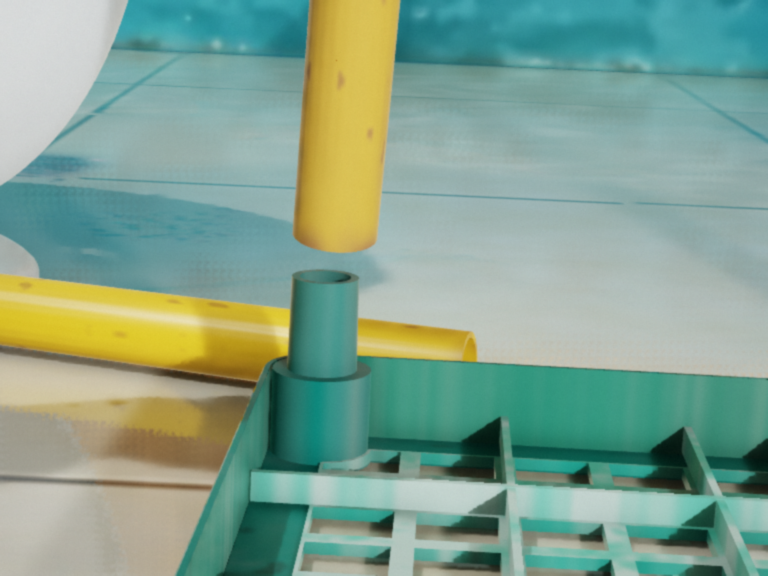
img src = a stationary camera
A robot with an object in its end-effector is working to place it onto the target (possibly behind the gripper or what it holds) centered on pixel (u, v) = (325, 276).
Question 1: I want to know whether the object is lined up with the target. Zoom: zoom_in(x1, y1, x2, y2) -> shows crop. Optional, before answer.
zoom_in(180, 0, 520, 340)
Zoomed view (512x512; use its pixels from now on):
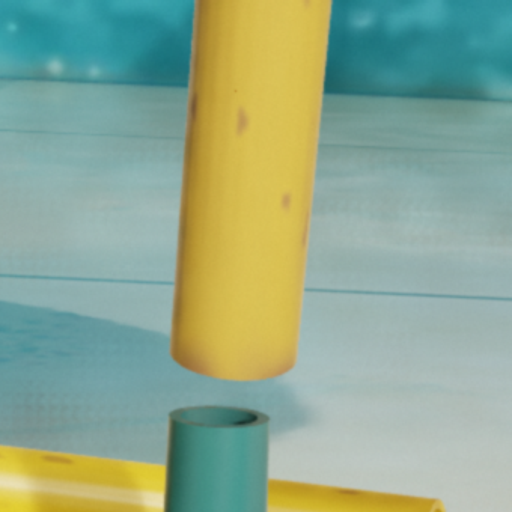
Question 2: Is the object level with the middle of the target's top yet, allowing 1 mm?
No
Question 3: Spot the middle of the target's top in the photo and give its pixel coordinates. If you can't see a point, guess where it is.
(218, 416)
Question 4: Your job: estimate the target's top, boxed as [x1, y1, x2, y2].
[168, 405, 269, 427]
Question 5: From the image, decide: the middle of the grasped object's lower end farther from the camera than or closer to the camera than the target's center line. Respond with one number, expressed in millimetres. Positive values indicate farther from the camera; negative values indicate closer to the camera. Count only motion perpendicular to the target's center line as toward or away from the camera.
-0.4
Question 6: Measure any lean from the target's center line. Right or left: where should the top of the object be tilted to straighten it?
left
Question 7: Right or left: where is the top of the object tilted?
right
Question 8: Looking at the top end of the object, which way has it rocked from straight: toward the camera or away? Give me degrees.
Toward the camera, 13°
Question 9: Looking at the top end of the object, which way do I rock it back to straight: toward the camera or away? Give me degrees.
Away from the camera, 13°
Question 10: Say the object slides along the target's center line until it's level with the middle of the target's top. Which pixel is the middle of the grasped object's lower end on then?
(230, 417)
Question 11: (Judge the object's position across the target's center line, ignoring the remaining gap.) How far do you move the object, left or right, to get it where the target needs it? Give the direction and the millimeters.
1.8 mm left
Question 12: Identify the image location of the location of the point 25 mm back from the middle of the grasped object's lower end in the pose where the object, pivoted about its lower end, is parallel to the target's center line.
(239, 190)
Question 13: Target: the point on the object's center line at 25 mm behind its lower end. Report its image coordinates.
(246, 199)
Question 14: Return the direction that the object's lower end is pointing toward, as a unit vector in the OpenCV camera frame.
[-0.09, 0.90, 0.43]
